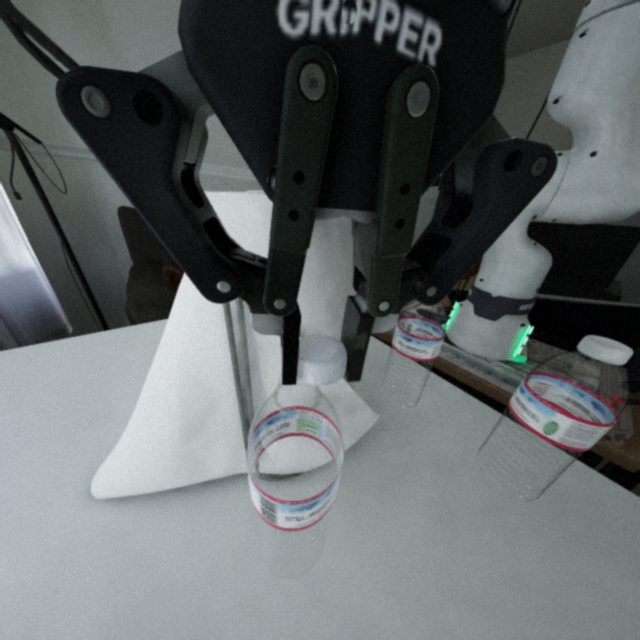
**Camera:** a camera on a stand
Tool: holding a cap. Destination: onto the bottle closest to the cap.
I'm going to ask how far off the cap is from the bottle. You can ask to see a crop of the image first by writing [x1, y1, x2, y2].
[240, 310, 370, 440]
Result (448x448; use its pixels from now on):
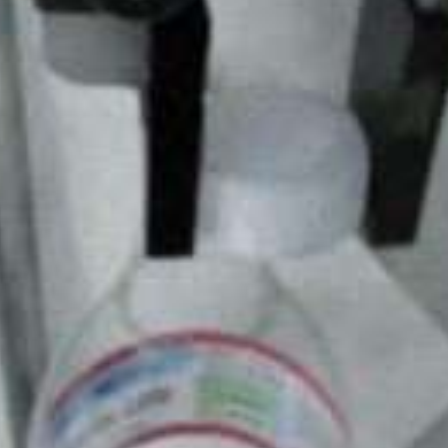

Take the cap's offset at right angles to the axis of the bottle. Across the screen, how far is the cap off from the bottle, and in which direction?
10.6 mm to the right

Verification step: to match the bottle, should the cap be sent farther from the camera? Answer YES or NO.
YES

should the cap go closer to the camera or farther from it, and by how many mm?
farther from the camera, 1.6 mm

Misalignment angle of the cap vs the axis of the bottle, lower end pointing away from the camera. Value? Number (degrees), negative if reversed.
1
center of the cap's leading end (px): (272, 193)
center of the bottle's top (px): (201, 241)
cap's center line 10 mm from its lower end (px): (276, 140)
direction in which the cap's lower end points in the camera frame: [-0.07, 0.88, 0.48]
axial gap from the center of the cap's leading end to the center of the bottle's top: 11.8 mm
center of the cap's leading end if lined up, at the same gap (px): (203, 183)
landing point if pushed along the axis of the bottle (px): (267, 251)
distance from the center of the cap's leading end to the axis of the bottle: 10.7 mm
